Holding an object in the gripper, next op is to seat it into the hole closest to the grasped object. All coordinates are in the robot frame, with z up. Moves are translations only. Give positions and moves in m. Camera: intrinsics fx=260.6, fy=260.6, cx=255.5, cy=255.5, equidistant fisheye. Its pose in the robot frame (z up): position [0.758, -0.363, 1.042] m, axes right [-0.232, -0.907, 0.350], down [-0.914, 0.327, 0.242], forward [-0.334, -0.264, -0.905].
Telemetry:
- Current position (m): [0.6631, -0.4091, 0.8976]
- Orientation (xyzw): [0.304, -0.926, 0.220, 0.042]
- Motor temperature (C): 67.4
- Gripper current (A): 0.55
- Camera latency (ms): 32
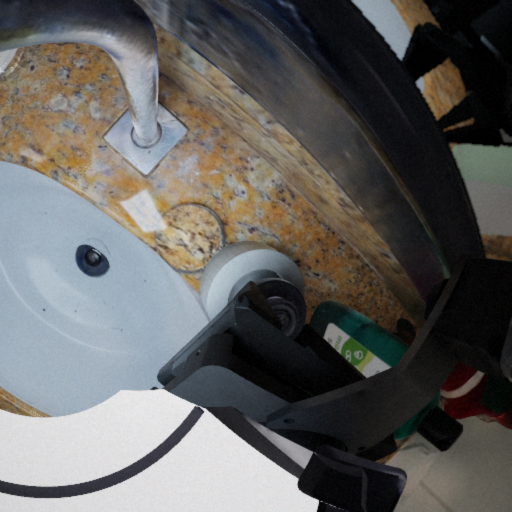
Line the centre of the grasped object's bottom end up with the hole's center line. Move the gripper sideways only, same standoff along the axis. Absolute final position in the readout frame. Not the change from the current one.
[0.6628, -0.4093, 0.8976]
